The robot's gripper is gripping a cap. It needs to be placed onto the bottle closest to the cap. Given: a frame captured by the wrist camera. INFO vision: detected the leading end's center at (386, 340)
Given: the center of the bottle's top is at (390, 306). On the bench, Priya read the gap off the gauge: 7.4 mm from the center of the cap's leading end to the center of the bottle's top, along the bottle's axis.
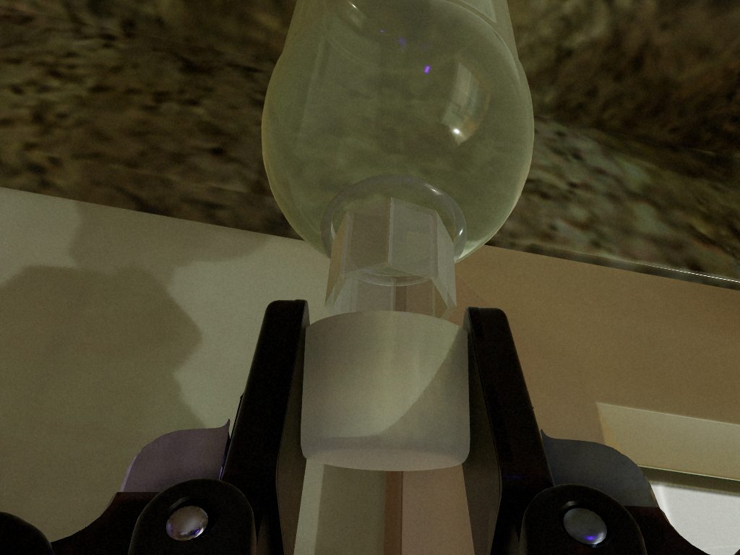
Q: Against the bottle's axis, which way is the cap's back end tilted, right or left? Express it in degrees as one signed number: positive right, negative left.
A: +1

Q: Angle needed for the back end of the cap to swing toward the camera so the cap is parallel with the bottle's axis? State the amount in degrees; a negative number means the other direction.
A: +18

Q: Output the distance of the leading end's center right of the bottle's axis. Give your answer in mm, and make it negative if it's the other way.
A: 0

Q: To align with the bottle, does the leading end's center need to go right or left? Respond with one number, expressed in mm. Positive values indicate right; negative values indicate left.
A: 0

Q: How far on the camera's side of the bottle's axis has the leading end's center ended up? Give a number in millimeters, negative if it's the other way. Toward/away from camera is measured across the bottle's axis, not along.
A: 0
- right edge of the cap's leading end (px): (471, 343)
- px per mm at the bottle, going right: 5.8
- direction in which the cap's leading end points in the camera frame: [0.04, -0.91, 0.41]
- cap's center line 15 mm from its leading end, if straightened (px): (383, 421)
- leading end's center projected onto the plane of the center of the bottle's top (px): (388, 306)
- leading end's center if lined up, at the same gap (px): (388, 341)
